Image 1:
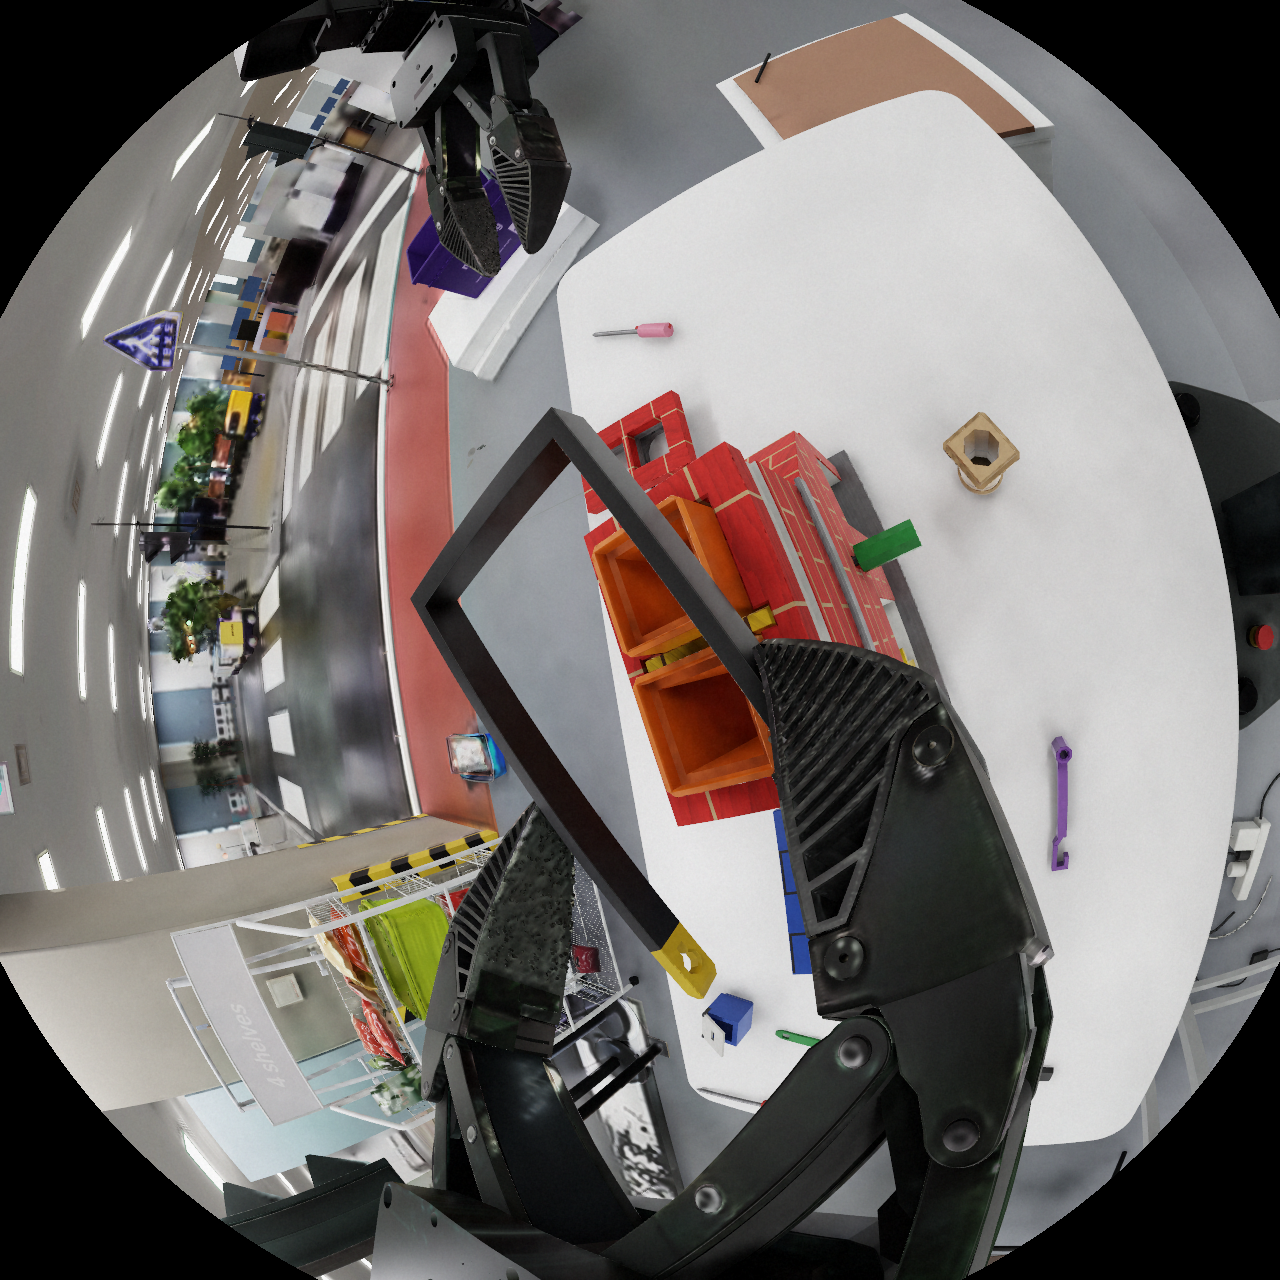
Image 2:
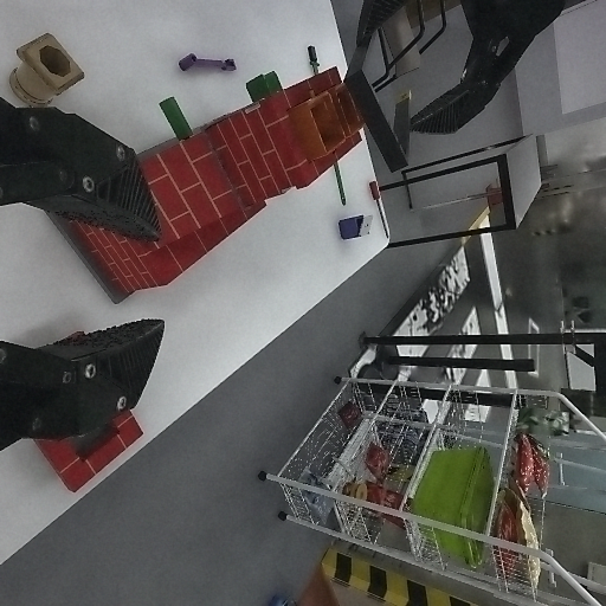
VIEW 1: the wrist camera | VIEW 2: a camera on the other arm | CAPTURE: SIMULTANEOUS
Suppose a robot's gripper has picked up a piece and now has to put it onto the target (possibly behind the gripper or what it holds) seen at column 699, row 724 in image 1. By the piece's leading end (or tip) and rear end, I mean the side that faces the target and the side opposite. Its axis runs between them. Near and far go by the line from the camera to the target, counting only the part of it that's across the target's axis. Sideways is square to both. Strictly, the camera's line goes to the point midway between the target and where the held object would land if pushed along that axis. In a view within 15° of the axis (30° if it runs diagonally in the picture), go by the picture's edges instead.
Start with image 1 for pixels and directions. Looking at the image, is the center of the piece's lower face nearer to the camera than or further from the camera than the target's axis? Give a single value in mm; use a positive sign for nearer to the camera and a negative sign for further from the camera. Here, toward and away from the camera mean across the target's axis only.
2.6
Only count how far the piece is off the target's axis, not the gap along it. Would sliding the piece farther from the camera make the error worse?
No
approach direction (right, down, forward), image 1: [0.61, -0.05, 0.79]
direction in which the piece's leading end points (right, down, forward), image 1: [0.46, -0.19, 0.87]
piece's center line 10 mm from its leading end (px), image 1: [638, 752]
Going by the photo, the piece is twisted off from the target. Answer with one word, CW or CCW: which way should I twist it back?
CW
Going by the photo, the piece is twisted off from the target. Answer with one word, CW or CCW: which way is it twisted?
CCW
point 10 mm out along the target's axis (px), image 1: [681, 731]
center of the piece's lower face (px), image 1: [656, 738]
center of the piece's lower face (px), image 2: [376, 92]
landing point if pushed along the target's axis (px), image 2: [350, 103]
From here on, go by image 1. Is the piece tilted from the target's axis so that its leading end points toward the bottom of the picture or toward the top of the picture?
up
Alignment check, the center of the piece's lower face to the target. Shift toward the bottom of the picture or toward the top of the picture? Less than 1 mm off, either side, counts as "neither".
neither
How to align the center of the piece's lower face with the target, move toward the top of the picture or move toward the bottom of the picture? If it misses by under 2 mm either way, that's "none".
none
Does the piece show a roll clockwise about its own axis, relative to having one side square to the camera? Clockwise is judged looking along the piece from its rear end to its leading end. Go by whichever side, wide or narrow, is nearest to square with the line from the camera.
yes
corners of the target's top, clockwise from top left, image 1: [628, 680], [734, 634], [782, 774], [667, 801]
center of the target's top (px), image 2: [352, 106]
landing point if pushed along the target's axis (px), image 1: [705, 720]
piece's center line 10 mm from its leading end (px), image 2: [387, 85]
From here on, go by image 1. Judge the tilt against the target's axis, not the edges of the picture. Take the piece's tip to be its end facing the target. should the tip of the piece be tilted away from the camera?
no
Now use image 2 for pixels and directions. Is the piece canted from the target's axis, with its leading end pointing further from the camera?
no
